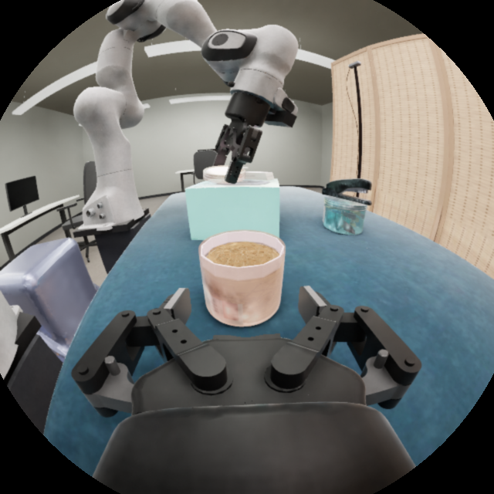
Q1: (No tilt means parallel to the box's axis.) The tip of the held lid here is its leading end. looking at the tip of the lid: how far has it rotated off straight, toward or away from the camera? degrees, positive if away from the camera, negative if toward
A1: +11°
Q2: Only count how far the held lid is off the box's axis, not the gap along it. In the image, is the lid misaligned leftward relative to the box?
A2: Yes
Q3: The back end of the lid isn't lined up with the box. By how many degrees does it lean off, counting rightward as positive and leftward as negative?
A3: +3°
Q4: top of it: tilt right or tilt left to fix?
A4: left
